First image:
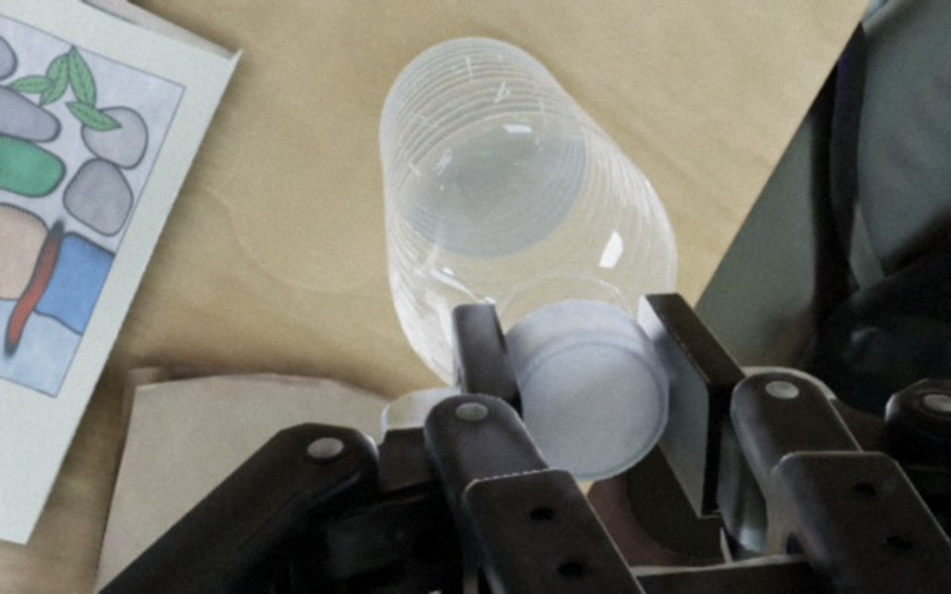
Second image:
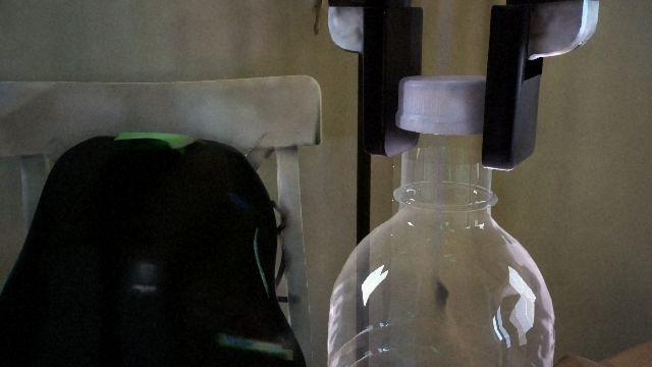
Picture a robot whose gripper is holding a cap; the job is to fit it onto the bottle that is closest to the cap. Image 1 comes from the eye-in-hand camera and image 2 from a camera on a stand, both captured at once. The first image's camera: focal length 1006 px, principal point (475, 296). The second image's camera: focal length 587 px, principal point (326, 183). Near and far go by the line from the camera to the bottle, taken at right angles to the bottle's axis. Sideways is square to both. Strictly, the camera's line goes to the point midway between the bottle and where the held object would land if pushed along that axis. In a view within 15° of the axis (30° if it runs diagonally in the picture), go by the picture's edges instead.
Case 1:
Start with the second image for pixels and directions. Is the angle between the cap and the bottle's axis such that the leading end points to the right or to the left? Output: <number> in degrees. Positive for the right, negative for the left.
0

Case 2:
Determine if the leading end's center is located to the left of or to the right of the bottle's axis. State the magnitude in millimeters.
Right, 0.8 mm

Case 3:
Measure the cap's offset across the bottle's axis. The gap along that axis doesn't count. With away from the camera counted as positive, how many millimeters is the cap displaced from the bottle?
-2.2 mm

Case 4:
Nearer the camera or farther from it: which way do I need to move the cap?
Farther from it.

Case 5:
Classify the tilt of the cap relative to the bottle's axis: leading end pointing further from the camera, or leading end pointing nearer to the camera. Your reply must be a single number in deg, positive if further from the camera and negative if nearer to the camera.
0

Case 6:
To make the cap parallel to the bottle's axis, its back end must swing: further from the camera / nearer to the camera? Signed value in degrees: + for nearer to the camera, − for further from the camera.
0
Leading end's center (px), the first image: (572, 377)
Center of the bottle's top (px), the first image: (562, 341)
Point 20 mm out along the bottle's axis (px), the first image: (583, 392)
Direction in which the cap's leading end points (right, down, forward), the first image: [-0.10, -0.37, 0.92]
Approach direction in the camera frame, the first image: [-0.10, -0.37, 0.92]
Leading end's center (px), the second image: (450, 126)
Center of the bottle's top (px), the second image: (444, 191)
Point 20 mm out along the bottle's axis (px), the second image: (448, 116)
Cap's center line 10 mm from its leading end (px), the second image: (452, 86)
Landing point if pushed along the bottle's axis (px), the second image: (447, 193)
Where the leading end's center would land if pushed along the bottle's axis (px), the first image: (554, 333)
